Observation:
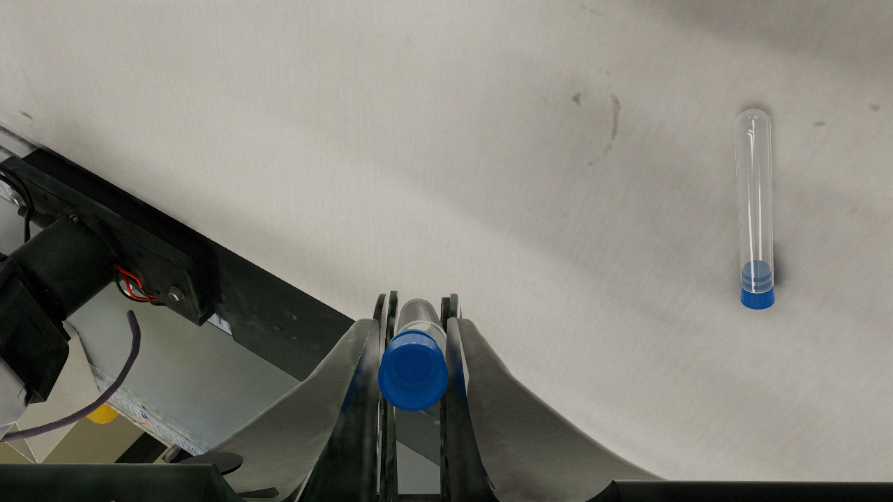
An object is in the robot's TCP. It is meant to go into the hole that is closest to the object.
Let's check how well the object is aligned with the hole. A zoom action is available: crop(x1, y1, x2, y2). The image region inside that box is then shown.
crop(350, 290, 490, 430)
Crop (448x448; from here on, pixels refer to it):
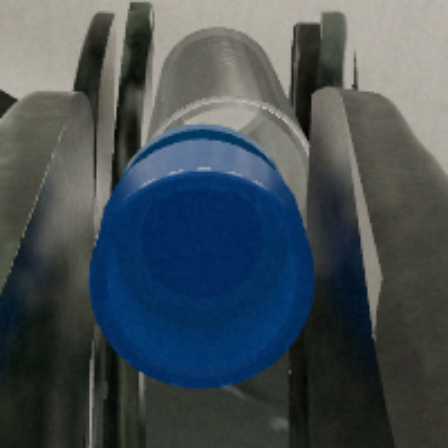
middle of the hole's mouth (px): [228, 186]
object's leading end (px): [201, 200]
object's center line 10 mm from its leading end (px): [201, 246]
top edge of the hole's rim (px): [228, 100]
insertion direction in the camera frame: [-0.05, 0.00, 1.00]
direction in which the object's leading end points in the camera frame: [-0.05, -0.13, 0.99]
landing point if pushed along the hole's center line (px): [201, 190]
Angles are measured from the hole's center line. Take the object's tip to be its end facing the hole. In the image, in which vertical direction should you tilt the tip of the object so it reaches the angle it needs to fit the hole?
Down
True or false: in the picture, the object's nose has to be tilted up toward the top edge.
False
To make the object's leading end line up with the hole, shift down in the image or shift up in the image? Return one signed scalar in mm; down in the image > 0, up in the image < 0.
-0.3
